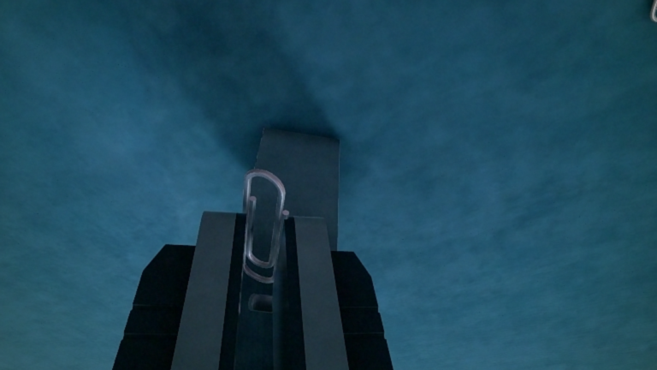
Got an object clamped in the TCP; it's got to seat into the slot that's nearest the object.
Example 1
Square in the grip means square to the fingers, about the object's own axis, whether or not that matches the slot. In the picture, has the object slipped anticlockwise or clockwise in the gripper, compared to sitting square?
clockwise
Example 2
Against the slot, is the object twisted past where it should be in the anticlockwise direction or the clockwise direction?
clockwise
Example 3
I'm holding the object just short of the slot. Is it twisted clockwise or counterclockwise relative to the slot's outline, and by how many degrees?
Clockwise, 19.7 degrees.
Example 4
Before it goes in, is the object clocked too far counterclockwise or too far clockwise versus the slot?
clockwise
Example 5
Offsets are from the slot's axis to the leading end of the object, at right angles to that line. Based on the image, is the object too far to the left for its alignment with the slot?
Yes
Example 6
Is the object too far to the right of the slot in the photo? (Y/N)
N
